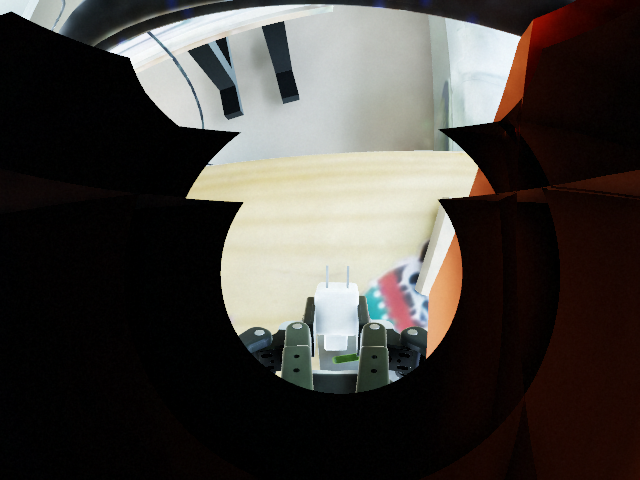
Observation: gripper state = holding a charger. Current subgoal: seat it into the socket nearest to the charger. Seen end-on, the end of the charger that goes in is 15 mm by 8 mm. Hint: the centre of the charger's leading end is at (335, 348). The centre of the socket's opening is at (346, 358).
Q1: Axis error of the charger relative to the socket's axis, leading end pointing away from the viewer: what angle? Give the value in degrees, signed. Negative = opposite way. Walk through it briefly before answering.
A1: If it were straight, the charger would be seen about 63° from end-on
It's seen about 62° from end-on
Its tail end leans 63 - 62 = 1° toward the viewer, so its leading end points away from the viewer
=> 1
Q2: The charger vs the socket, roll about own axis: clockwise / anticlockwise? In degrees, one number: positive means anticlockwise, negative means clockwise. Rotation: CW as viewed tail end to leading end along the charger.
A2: -7
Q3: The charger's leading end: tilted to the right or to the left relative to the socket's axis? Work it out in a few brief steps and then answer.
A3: Leading end at (335, 348)
50 mm back along its center line: (337, 275)
If it were straight, that would be at (326, 276)
The difference has a component of 11.1 px to the right
At about 1.63 px/mm, that's 11.1 / 1.63 = 6.8 mm
Its tail end leans asin(6.8 / 50) = 8° that way, so its leading end points to the left
=> Left
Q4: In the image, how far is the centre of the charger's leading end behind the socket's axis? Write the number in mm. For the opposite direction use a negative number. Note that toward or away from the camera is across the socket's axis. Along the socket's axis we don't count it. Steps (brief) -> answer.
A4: Leading end at (335, 348), socket at (346, 358)
Gap along the axis ≈ 4.7 mm
Pushed straight in, it lands at (336, 354)
Its miss has a component of 4.8 px away from the viewer
Scale that way ≈ 0.72 px/mm
Offset = 4.8 / 0.72 = 6.7 mm
=> 6.7
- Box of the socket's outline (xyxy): [333, 353, 359, 363]
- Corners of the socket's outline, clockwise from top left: (333, 357), (357, 353), (359, 359), (334, 363)
